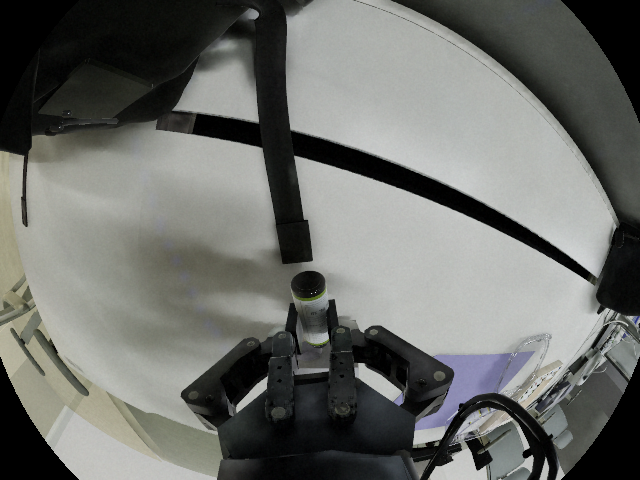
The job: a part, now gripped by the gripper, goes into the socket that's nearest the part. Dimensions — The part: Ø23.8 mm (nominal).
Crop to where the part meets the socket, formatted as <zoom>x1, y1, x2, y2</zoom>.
<zoom>220, 230, 400, 410</zoom>
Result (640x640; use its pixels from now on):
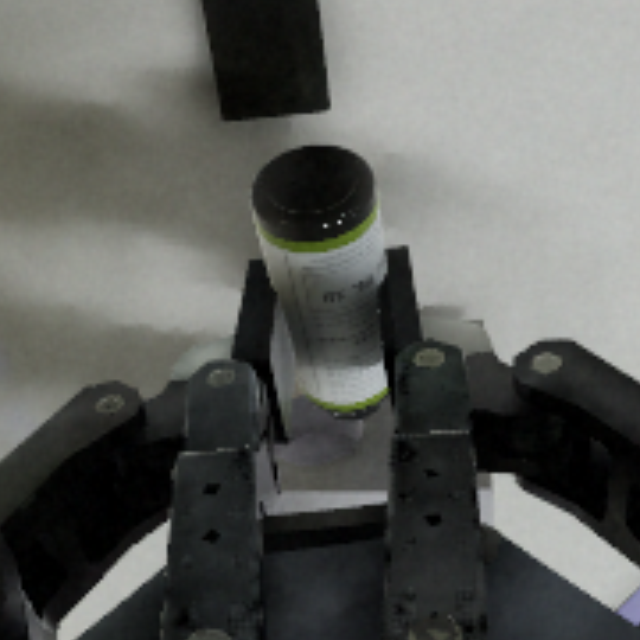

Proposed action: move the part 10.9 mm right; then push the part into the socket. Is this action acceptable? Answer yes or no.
No. That move goes the wrong way. Tilt the part's back end 10° farther from the camera, pivoting on its leading end. Shift the part 10.9 mm left. Then push it straight in.
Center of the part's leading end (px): (352, 393)
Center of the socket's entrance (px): (313, 427)
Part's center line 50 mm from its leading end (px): (325, 254)
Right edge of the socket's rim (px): (362, 419)
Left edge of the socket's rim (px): (263, 435)
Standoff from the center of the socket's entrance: 9.6 mm
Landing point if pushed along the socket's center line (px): (356, 419)
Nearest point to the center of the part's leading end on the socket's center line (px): (307, 402)
